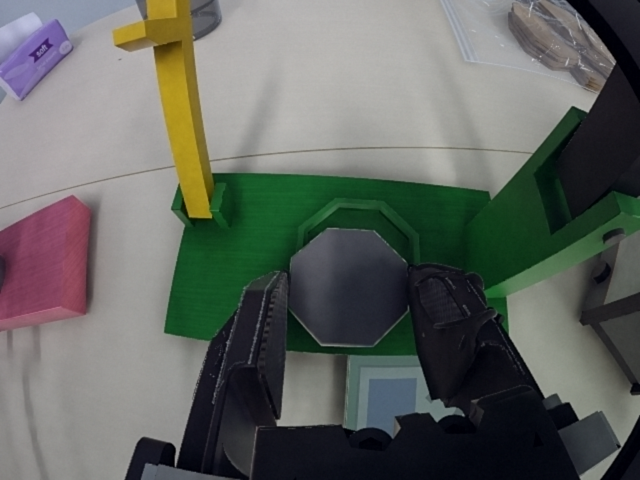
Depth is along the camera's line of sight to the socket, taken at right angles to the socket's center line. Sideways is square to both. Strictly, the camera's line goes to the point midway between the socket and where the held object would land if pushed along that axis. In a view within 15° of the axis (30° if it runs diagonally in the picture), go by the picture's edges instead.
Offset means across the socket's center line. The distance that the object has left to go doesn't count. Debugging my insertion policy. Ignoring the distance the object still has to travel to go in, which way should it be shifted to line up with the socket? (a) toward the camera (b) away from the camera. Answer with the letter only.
b
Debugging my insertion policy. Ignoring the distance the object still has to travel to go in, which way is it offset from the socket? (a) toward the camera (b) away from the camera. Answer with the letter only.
a
